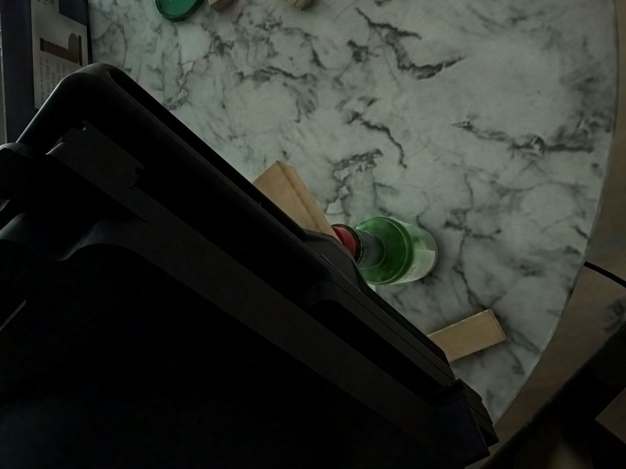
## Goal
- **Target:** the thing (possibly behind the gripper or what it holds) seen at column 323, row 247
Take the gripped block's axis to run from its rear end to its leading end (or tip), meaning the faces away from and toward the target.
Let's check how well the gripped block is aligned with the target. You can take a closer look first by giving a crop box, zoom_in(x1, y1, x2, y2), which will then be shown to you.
zoom_in(170, 120, 410, 360)
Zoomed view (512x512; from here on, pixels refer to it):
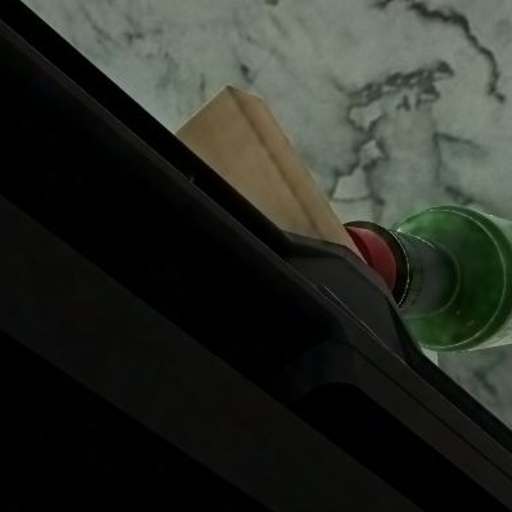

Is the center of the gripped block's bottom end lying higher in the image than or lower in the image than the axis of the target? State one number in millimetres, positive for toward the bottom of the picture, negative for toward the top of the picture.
+0.7

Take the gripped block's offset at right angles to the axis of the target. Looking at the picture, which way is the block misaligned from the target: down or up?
Down

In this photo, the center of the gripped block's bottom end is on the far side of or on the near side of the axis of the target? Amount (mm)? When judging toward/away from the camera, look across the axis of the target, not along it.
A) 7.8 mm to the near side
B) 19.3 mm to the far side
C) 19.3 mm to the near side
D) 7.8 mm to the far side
A

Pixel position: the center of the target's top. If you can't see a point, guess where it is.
[328, 270]

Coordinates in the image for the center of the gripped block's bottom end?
[306, 272]

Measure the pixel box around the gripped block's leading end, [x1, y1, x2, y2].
[183, 97, 452, 461]

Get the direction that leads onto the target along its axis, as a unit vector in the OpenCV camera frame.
[0.46, 0.06, 0.88]

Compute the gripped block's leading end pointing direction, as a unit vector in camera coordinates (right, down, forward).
[0.45, 0.05, 0.89]

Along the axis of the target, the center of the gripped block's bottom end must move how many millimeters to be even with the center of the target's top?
26.0 mm

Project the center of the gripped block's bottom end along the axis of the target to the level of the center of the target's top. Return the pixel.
[357, 275]

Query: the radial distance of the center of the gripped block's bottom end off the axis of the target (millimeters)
7.8 mm
